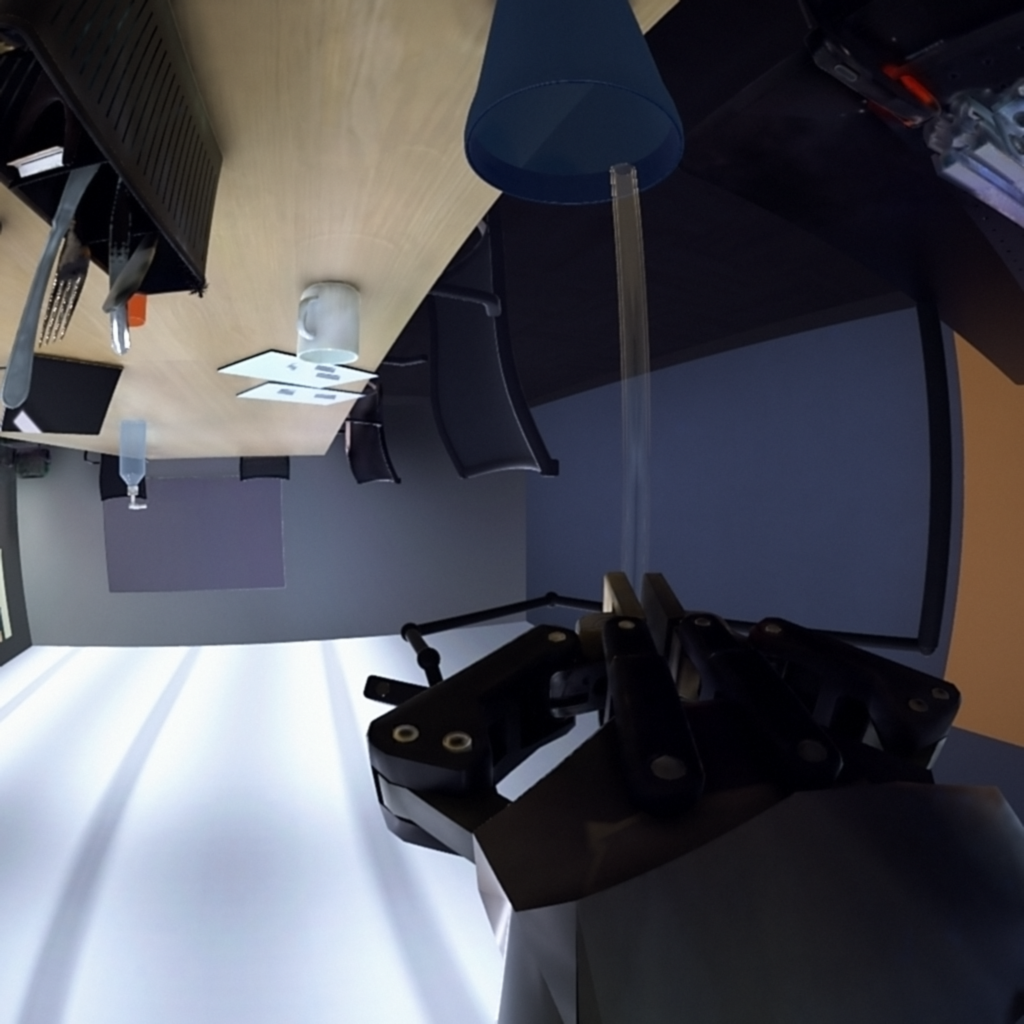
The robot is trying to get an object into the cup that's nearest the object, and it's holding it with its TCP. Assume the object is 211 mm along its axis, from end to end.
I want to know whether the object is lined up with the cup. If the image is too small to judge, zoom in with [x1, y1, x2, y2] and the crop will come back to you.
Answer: [350, 0, 880, 530]
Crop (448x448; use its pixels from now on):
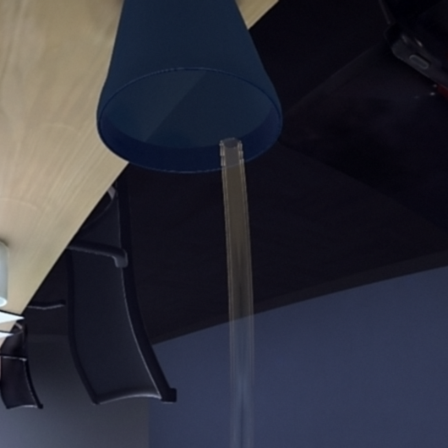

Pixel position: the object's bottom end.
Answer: (230,143)

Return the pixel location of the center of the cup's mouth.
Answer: (189,128)

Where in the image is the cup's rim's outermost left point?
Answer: (103,137)

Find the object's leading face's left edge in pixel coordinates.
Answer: (220,143)

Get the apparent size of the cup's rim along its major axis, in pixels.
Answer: 178

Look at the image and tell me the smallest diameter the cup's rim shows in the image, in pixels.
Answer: 101

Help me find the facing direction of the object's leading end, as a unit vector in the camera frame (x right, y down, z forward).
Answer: [0.00, -1.00, -0.07]

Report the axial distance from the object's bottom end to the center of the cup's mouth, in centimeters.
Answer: 1.1

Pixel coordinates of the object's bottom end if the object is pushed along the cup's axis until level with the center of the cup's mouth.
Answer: (228,125)

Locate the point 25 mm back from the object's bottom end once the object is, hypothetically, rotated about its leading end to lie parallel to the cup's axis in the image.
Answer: (235,189)

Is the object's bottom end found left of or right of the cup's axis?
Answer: Right

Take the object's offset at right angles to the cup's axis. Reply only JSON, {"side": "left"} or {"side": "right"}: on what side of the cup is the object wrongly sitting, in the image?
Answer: {"side": "right"}

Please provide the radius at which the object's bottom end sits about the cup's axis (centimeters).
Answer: 1.8
